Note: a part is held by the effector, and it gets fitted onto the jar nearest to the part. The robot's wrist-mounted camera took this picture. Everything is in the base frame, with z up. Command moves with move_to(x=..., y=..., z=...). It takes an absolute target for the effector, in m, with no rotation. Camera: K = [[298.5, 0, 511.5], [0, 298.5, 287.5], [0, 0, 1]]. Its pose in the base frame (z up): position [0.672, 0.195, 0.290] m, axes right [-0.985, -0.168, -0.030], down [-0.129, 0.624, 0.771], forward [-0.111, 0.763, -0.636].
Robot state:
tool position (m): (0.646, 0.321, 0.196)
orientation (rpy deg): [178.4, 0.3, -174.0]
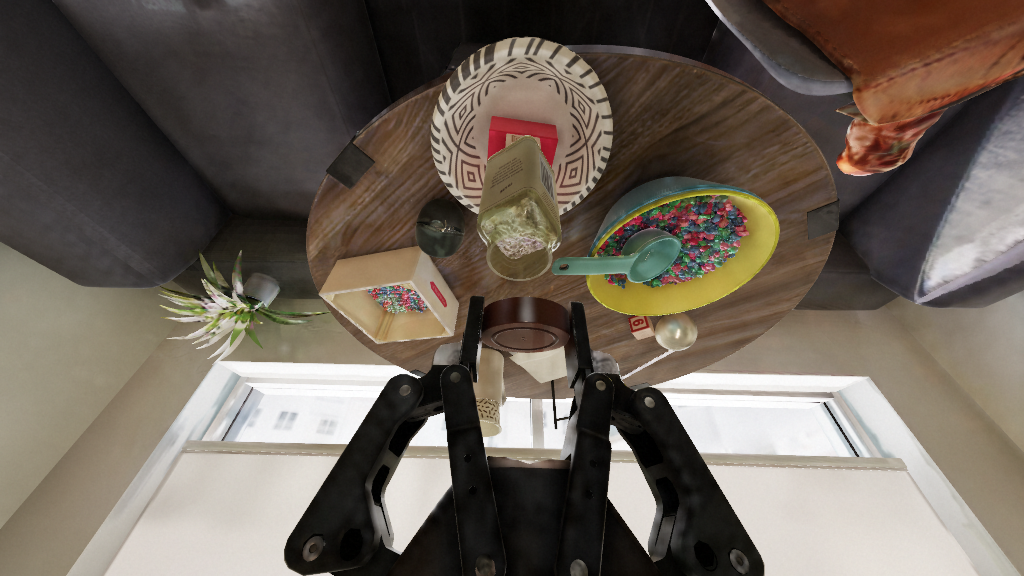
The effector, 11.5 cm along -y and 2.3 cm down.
move_to(x=0.646, y=0.206, z=0.173)
